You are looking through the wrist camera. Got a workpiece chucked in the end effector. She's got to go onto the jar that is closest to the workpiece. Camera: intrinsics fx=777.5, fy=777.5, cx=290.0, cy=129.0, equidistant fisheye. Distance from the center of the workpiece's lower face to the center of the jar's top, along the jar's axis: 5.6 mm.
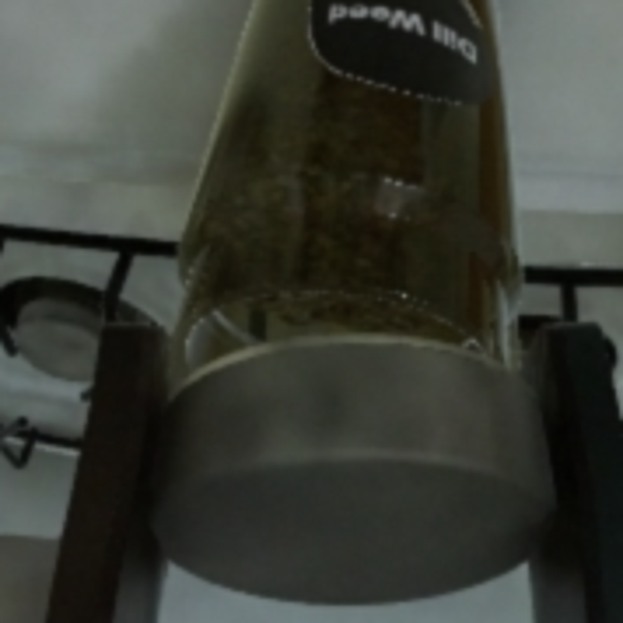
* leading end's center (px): [350, 444]
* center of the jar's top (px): [336, 381]
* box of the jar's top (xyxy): [169, 284, 507, 448]
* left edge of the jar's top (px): [169, 359]
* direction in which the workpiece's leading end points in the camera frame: [0.04, -0.62, 0.79]
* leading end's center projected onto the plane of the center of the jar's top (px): [355, 403]
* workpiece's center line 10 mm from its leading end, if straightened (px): [341, 523]
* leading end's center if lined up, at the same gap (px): [331, 424]

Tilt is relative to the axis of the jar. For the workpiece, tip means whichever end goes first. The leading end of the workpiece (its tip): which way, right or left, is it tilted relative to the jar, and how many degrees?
Left, 6°

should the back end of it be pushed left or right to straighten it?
left

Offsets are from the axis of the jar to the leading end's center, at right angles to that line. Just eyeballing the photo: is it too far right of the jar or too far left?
It's too far right.

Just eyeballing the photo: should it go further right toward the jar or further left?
It should go further left.

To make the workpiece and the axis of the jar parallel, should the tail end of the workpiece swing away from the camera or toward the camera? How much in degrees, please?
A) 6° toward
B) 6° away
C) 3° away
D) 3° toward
B

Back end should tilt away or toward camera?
away

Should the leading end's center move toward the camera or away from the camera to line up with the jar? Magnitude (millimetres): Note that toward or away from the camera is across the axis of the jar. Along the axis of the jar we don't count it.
toward, 5.2 mm

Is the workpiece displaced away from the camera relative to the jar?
Yes
